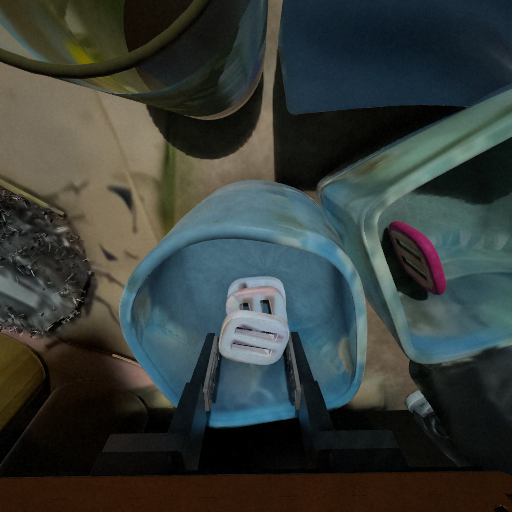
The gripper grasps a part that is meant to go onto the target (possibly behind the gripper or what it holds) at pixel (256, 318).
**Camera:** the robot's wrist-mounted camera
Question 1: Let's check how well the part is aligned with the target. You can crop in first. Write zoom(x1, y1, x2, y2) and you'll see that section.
zoom(190, 250, 320, 380)
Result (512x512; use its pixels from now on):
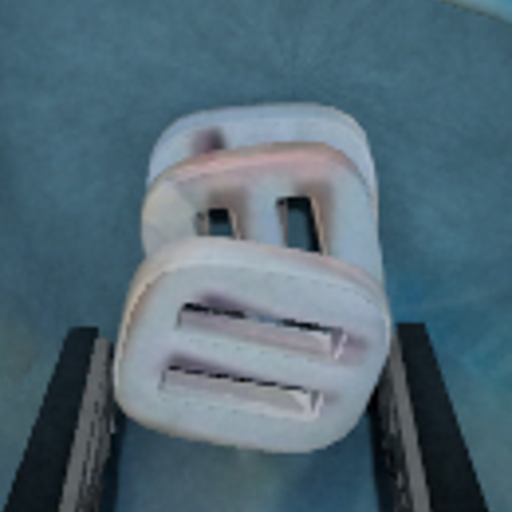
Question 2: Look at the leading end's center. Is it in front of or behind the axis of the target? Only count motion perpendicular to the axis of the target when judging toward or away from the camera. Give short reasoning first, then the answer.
Leading end at (249, 334), target at (262, 267)
Gap along the axis ≈ 12.9 mm
Pushed straight on, it lands at (251, 281)
Its miss has a component of 13.7 px away from the viewer
Scale that way ≈ 4.89 px/mm
Offset = 13.7 / 4.89 = 2.8 mm
Final answer: Behind
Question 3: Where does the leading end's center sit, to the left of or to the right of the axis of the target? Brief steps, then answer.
Leading end at (249, 334), target at (262, 267)
Gap along the axis ≈ 12.9 mm
Pushed straight on, it lands at (251, 281)
Its miss has a component of 11.2 px to the left
Scale that way ≈ 6.04 px/mm
Offset = 11.2 / 6.04 = 1.9 mm
Final answer: Left
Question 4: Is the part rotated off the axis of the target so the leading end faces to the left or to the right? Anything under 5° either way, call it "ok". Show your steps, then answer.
Leading end at (249, 334)
10 mm back along its center line: (249, 386)
If it were straight, that would be at (248, 382)
The difference has a component of 0.6 px to the right
At about 6.86 px/mm, that's 0.6 / 6.86 = 0.1 mm
Its tail end leans asin(0.1 / 10) = 1° that way, so its leading end points to the left
Final answer: ok
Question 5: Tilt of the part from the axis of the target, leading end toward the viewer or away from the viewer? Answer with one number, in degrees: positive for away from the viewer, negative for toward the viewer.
-5
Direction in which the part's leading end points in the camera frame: [0.00, -0.49, 0.87]
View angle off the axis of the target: 38°
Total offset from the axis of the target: 3.4 mm
